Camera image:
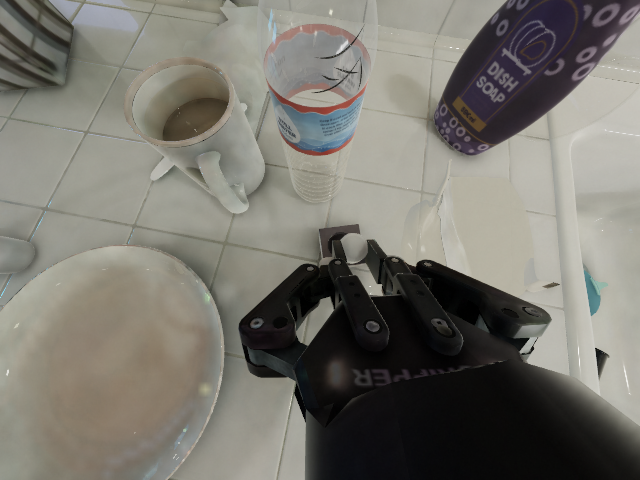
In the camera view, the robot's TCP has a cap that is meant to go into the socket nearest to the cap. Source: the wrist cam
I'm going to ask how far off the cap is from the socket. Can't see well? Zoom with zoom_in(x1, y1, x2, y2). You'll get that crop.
zoom_in(320, 200, 420, 300)
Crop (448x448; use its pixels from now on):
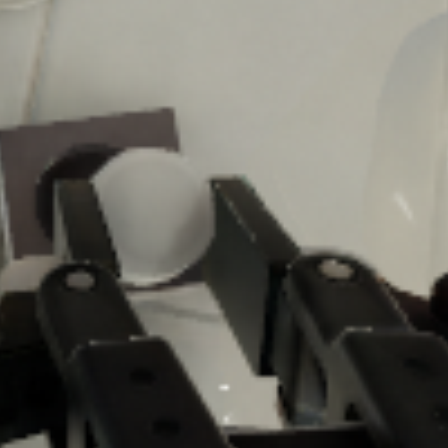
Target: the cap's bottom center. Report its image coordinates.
(139, 221)
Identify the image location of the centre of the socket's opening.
(93, 200)
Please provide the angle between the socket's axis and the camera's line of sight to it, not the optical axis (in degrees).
13
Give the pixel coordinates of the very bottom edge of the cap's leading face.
(141, 284)
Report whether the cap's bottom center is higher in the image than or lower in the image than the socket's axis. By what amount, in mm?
8 mm lower
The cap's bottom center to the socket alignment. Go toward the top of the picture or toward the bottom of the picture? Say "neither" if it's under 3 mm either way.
up
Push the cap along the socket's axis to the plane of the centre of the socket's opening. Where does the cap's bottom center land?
(124, 236)
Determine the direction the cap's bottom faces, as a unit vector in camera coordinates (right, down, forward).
[-0.03, 0.20, 0.98]
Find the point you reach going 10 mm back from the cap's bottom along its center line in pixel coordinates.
(149, 212)
